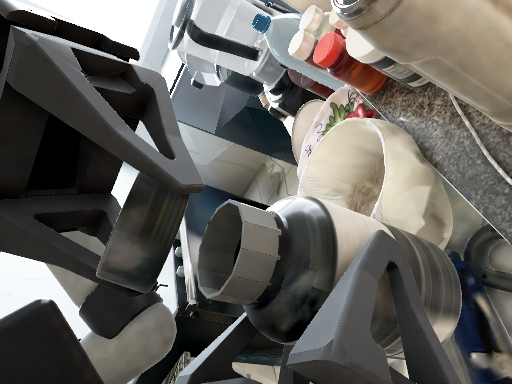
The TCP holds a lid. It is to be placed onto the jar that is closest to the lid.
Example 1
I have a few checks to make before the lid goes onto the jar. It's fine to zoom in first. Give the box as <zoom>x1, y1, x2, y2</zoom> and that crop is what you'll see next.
<zoom>70, 140, 260, 330</zoom>
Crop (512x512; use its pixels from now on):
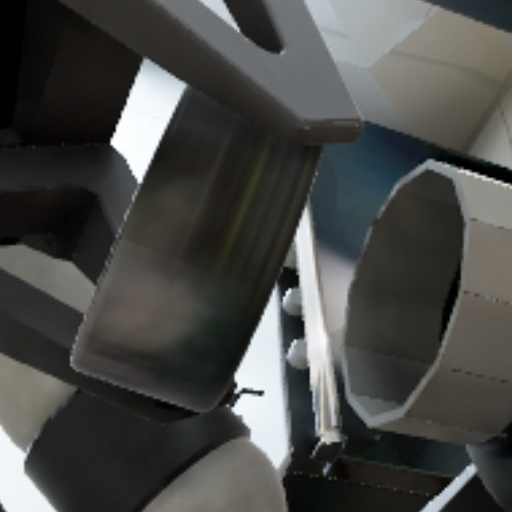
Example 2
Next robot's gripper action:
Swing the lid's back end 6 degrees toward the bottom of the picture and 11 degrees nearer to the camera, pivoting on its leading end. Move the lid 5.4 mm nearer to the camera. Then guide it straight on.
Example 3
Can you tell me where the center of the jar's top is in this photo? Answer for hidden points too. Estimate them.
(398, 289)
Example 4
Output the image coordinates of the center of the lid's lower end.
(269, 261)
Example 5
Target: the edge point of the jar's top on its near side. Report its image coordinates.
(457, 303)
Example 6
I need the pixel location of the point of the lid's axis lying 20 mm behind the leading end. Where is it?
(137, 212)
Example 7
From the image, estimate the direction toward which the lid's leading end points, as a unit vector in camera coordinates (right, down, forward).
[0.89, 0.38, 0.24]
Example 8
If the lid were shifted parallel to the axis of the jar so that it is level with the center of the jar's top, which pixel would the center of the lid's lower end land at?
(384, 289)
